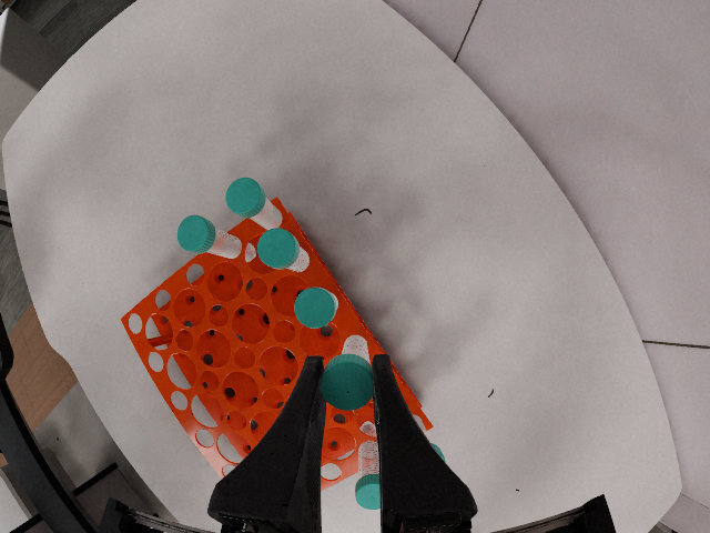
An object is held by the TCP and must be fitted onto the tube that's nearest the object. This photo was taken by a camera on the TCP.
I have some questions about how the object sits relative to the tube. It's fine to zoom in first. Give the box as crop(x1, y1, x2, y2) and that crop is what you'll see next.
crop(280, 300, 400, 420)
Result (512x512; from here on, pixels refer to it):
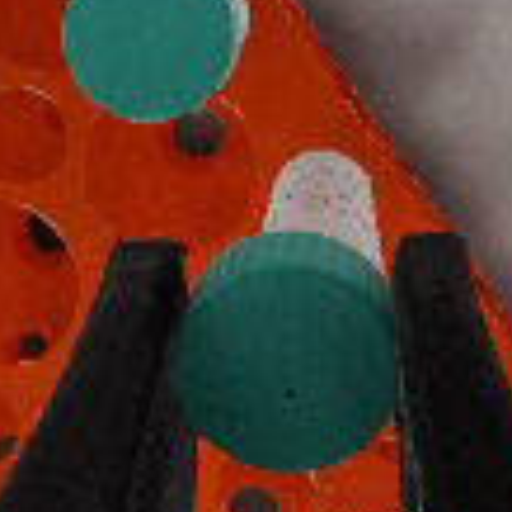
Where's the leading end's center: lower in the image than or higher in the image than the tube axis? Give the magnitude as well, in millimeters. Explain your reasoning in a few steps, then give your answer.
Leading end at (292, 333), tube at (317, 293)
Gap along the axis ≈ 33.0 mm
Pushed straight on, it lands at (299, 261)
Its miss has a component of 32.3 px toward the top of the picture
Scale that way ≈ 8.01 px/mm
Offset = 32.3 / 8.01 = 4.0 mm
=> higher, 4.0 mm
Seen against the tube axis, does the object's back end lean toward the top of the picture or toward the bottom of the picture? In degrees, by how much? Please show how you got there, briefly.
Leading end at (292, 333)
10 mm back along its center line: (287, 371)
If it were straight, that would be at (289, 361)
The difference has a component of 10.1 px toward the bottom of the picture
At about 10.45 px/mm, that's 10.1 / 10.45 = 1.0 mm
Its back end leans asin(1.0 / 10) = 6° that way, so its leading end points toward the top of the picture
=> down, 6°
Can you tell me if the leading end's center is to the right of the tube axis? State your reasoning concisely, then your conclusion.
Leading end at (292, 333), tube at (317, 293)
Gap along the axis ≈ 33.0 mm
Pushed straight on, it lands at (299, 261)
Its miss has a component of 17.2 px to the left
Scale that way ≈ 8.27 px/mm
Offset = 17.2 / 8.27 = 2.1 mm
=> no
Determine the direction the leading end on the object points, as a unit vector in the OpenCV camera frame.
[0.03, -0.02, 1.00]
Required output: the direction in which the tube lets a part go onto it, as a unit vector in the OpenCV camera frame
[0.01, 0.07, 1.00]
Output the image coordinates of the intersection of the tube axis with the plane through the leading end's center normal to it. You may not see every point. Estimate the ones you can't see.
(314, 372)
